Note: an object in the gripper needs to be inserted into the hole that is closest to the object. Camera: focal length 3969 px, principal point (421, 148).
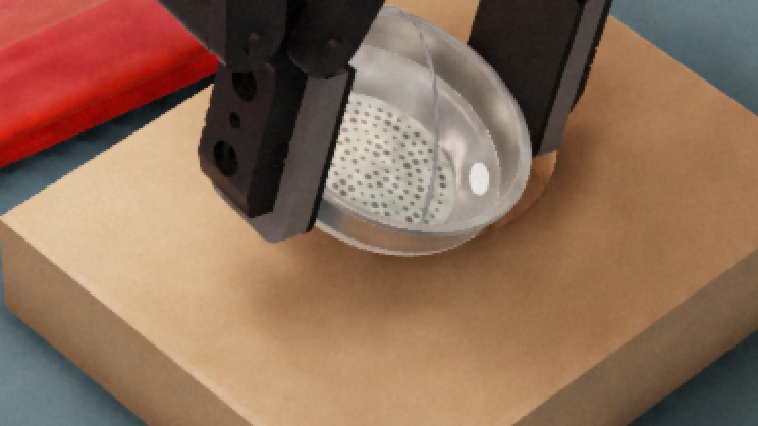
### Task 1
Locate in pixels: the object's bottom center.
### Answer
(364, 168)

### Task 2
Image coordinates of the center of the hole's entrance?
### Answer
(413, 143)

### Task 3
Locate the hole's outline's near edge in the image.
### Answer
(411, 246)

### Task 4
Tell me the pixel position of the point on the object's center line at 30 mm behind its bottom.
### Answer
(428, 61)

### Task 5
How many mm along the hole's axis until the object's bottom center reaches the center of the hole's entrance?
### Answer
9.1 mm

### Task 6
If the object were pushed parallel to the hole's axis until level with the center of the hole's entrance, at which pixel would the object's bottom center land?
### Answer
(363, 204)

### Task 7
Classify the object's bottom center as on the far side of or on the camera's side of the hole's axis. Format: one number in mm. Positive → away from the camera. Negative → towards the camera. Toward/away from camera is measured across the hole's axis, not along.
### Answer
-15.9

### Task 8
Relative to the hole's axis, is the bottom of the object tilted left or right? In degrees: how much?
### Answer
Left, 21.0 degrees

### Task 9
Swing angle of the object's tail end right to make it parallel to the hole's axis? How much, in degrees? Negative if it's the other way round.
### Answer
-21.0

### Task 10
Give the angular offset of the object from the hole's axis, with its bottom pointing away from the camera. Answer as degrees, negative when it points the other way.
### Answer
4.0

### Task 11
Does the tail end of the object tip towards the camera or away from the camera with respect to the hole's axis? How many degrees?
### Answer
Towards, 4.0 degrees
